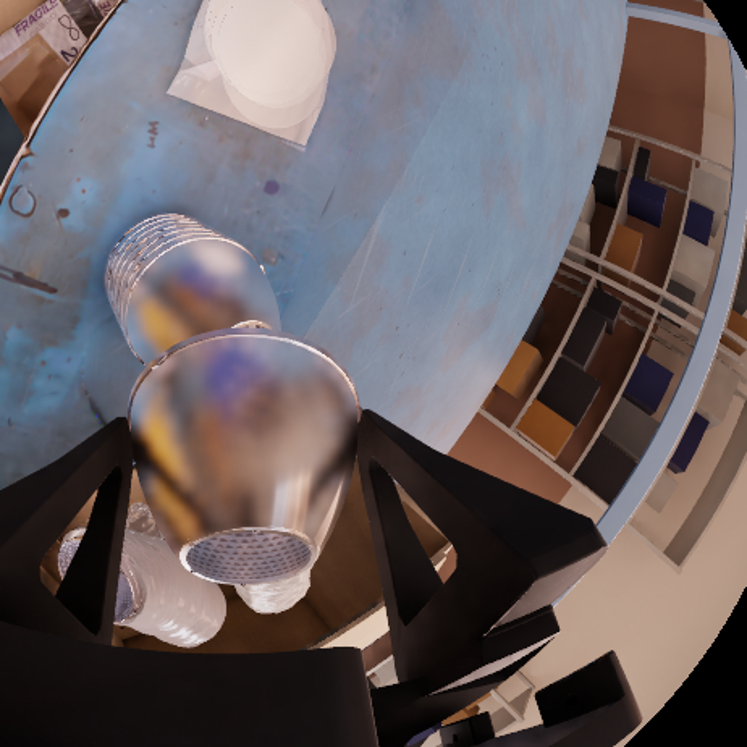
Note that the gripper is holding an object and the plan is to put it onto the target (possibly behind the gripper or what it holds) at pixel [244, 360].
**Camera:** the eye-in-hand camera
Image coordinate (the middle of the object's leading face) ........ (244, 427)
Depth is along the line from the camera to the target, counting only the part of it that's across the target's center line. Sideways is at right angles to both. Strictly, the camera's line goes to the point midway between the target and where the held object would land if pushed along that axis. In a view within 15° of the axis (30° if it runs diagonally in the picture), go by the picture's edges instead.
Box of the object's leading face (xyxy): [128, 326, 358, 494]
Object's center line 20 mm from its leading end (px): (245, 478)
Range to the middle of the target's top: 14.3 cm
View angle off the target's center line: 43 degrees
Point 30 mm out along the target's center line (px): (288, 407)
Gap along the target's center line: 28.4 mm
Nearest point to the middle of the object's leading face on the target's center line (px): (286, 405)
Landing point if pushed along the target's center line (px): (207, 377)
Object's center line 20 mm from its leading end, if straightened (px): (278, 471)
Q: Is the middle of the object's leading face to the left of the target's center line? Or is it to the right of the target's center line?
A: Left
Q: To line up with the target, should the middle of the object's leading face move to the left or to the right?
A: Right
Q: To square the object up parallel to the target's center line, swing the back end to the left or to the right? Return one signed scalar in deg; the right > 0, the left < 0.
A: +23
